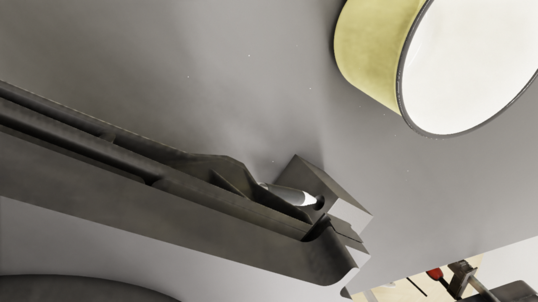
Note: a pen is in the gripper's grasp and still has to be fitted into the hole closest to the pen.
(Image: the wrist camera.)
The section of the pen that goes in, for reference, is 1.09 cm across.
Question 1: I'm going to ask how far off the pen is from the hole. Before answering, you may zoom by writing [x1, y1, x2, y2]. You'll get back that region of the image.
[270, 150, 370, 250]
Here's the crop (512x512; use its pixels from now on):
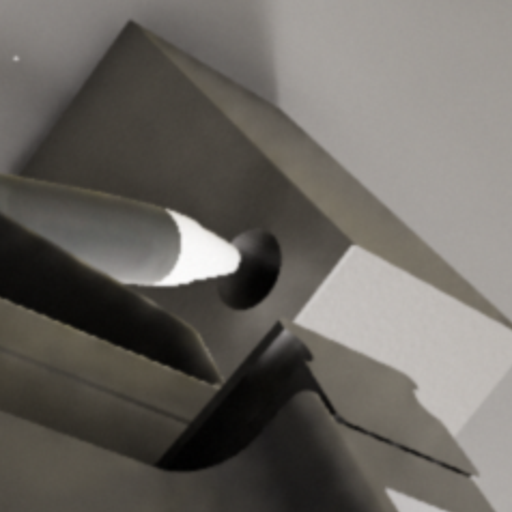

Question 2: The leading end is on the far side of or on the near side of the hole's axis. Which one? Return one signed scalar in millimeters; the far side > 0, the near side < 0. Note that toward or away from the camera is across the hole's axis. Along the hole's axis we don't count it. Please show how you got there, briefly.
Leading end at (229, 259), hole at (248, 269)
Gap along the axis ≈ 1.5 mm
Pushed straight in, it lands at (236, 262)
Its miss has a component of 13.2 px to the far side
Scale that way ≈ 4.9 px/mm
Offset = 13.2 / 4.9 = 2.7 mm
Answer: +2.7

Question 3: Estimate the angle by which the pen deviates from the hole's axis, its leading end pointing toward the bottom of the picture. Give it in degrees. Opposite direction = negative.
-10

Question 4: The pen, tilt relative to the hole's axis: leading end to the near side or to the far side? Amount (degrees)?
far side, 14°

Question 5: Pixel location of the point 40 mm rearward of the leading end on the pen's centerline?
(41, 225)

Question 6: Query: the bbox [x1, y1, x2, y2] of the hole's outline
[216, 228, 281, 310]

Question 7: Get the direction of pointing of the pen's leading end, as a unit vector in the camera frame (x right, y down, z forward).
[0.69, 0.23, 0.68]

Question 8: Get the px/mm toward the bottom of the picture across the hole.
7.1

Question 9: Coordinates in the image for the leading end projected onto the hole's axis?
(240, 265)

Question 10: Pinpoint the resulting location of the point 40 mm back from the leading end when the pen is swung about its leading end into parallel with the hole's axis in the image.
(16, 152)
